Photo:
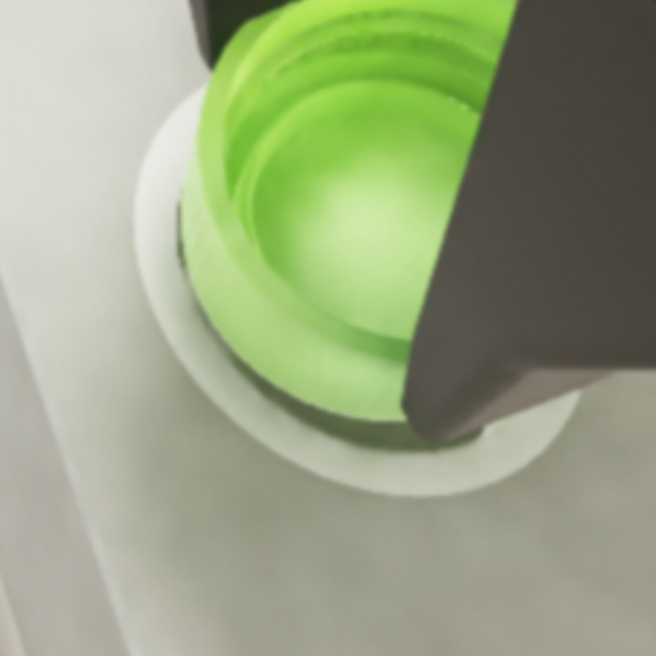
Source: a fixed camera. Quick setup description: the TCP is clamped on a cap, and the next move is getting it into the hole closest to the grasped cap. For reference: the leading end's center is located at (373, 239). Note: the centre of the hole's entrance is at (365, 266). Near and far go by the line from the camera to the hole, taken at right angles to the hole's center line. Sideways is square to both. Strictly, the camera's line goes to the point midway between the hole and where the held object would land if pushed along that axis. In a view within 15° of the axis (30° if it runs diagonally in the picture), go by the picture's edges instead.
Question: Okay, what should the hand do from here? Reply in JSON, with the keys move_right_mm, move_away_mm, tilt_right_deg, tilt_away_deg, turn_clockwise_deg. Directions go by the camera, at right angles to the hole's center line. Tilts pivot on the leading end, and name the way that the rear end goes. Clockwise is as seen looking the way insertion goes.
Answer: {"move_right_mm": 0.9, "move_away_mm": 1.4, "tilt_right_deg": 6, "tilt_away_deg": 13, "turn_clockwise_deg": 0}
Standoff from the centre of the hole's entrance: 4 mm
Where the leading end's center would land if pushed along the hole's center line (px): (347, 270)
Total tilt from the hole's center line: 15°
